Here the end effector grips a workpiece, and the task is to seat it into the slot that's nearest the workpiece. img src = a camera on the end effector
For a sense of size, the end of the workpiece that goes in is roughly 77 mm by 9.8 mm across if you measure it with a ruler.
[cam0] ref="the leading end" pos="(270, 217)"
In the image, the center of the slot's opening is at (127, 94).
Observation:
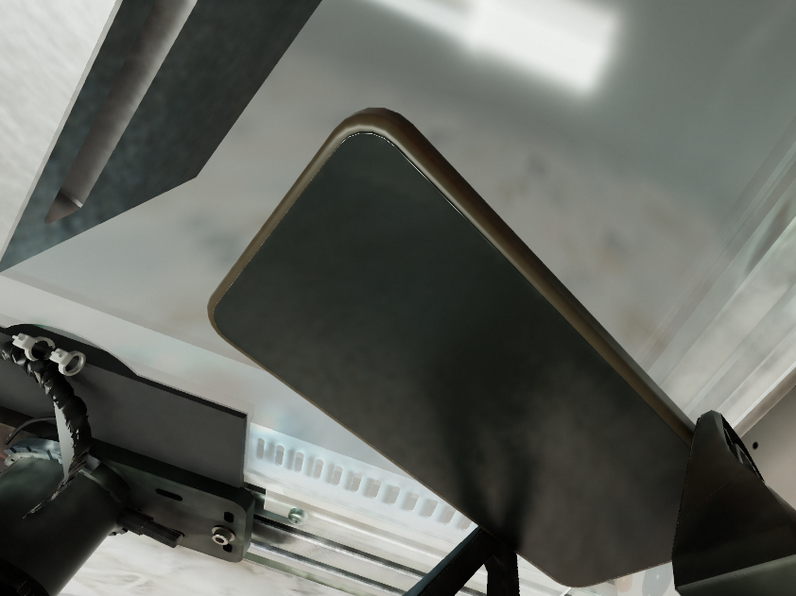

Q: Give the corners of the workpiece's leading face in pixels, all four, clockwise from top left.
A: (346, 110), (362, 100), (218, 290), (198, 308)
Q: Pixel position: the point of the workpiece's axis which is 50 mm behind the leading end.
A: (429, 354)
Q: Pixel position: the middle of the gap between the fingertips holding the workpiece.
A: (595, 489)
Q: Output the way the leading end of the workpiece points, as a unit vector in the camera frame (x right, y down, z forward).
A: [-0.70, -0.62, -0.34]
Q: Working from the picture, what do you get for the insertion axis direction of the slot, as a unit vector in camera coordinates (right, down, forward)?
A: [-0.66, -0.66, -0.36]
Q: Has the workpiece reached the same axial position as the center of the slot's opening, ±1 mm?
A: no
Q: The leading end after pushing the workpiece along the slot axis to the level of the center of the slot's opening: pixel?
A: (143, 96)
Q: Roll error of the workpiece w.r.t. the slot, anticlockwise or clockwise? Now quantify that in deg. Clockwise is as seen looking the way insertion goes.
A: anticlockwise, 1°
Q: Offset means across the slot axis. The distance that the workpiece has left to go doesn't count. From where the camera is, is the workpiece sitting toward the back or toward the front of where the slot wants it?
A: back
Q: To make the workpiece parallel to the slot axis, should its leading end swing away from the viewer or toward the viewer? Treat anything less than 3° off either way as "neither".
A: neither
